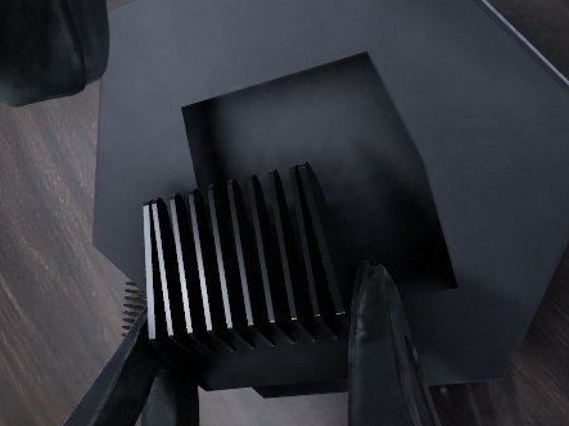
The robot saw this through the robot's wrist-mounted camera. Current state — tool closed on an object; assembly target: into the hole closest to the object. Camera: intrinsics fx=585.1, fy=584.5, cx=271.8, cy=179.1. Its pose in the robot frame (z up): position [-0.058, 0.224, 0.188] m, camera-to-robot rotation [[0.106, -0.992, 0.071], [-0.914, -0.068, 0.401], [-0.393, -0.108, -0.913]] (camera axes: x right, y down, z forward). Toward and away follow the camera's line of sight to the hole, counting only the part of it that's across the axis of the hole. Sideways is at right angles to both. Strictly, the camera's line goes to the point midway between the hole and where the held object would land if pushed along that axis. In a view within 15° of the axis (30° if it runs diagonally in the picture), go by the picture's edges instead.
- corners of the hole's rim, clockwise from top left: [163, 112], [390, 44], [458, 290], [246, 319]
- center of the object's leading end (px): [264, 279]
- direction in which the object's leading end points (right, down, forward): [0.27, -0.37, 0.89]
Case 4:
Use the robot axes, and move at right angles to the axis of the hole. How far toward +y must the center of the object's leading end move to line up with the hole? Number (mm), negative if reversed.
-10.7
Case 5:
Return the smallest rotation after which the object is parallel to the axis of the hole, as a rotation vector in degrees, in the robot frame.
[-1, 0, 0]
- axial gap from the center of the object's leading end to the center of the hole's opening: 5.5 mm
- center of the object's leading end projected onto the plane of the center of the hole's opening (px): [270, 267]
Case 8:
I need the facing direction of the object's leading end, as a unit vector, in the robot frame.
[0.46, 0.14, -0.88]
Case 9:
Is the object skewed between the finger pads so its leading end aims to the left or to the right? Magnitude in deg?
0 degrees
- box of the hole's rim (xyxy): [163, 44, 458, 319]
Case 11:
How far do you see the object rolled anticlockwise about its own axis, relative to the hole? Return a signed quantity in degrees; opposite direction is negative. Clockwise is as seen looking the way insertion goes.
0
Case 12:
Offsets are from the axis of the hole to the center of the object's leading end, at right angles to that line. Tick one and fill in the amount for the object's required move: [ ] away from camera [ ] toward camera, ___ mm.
Toward camera, 21.5 mm
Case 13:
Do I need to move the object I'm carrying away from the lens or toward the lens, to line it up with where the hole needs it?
I need to move it toward the lens.
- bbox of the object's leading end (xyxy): [152, 160, 390, 374]
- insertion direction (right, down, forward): [0.28, -0.37, 0.89]
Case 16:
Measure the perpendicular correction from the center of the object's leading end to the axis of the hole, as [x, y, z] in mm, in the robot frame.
[17.1, -10.7, 7.5]
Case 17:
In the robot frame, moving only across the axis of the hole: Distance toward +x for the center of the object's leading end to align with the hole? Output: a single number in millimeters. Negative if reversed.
17.1
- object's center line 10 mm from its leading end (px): [252, 302]
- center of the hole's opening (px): [308, 200]
